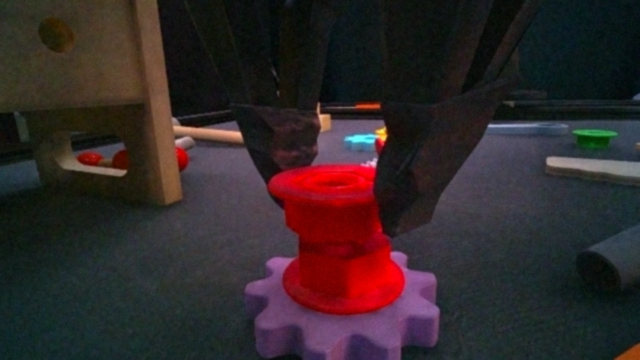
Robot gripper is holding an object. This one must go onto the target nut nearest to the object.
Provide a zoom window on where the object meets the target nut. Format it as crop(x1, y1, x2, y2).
crop(220, 110, 440, 330)
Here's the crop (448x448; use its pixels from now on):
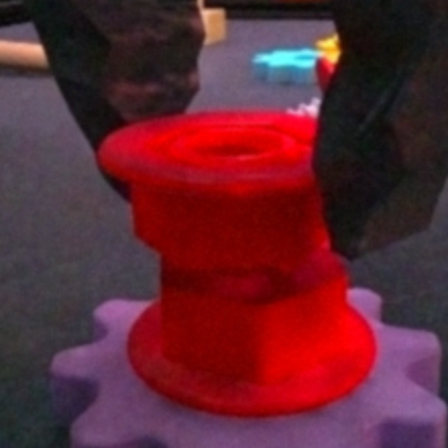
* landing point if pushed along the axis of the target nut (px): (235, 261)
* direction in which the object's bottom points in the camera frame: [0.02, 0.97, 0.25]
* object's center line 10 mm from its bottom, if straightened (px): (233, 159)
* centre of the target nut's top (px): (250, 257)
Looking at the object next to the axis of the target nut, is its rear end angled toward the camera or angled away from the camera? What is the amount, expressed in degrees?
0°
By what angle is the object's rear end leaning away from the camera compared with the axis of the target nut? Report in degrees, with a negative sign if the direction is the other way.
0
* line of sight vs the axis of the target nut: 66°
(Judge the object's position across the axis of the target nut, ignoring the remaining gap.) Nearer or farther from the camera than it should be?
nearer
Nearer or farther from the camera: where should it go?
farther
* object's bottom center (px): (234, 231)
